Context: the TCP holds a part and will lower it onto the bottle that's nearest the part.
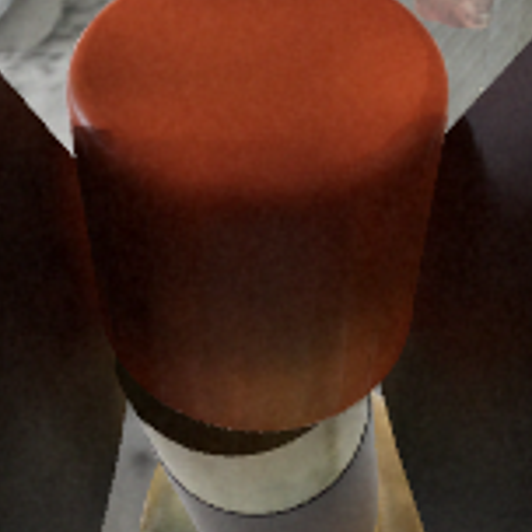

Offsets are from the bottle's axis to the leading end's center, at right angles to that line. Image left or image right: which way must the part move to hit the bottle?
Image left

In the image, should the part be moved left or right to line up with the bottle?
Left

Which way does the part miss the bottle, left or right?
right

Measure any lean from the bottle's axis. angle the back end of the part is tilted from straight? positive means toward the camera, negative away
-8°

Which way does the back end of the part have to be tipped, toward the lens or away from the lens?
Toward the lens

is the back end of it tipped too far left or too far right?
right

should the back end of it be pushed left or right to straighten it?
left

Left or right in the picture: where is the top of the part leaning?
Right
